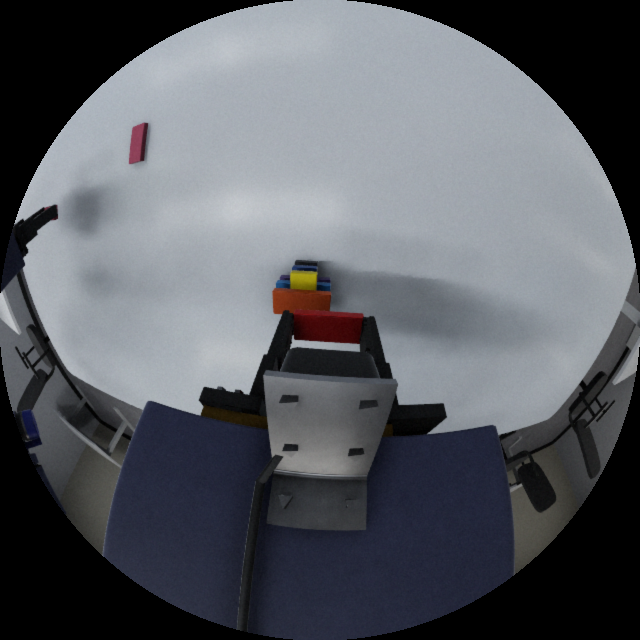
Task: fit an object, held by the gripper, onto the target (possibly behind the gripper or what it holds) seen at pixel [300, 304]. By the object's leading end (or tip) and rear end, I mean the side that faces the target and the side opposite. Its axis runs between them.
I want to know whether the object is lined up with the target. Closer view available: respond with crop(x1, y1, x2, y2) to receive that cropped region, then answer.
crop(230, 210, 450, 430)
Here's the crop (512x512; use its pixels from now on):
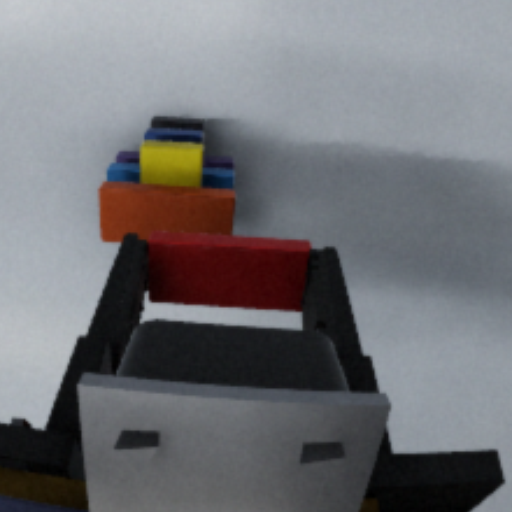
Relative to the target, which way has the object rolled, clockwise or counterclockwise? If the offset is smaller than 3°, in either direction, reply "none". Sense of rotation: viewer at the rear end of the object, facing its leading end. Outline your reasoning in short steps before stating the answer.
Across its leading end, its midline runs from (151, 260) to (306, 270)
Matched to the target, that would run from (151, 259) to (306, 271)
So it's rolled about 1° counterclockwise
=> none
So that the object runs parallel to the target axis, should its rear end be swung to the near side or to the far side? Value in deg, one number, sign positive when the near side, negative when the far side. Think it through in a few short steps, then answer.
Leading end at (228, 265)
10 mm back along its center line: (227, 285)
If it were straight, that would be at (228, 286)
The difference has a component of 0.7 px to the near side
At about 3.17 px/mm, that's 0.7 / 3.17 = 0.2 mm
Its rear end leans asin(0.2 / 10) = 1° that way, so its leading end points to the far side
=> -1
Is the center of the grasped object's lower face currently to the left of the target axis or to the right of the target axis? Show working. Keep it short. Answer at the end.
Leading end at (228, 265), target at (165, 221)
Gap along the axis ≈ 23.8 mm
Pushed straight on, it lands at (230, 224)
Its miss has a component of 64.9 px right
Scale that way ≈ 3.18 px/mm
Offset = 64.9 / 3.18 = 20.4 mm
=> Right
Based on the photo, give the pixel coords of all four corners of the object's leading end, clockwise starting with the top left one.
(150, 229), (311, 239), (301, 299), (151, 289)
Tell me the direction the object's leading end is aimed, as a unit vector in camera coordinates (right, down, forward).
[0.06, -0.51, 0.86]
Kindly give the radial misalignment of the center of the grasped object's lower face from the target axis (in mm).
20.6
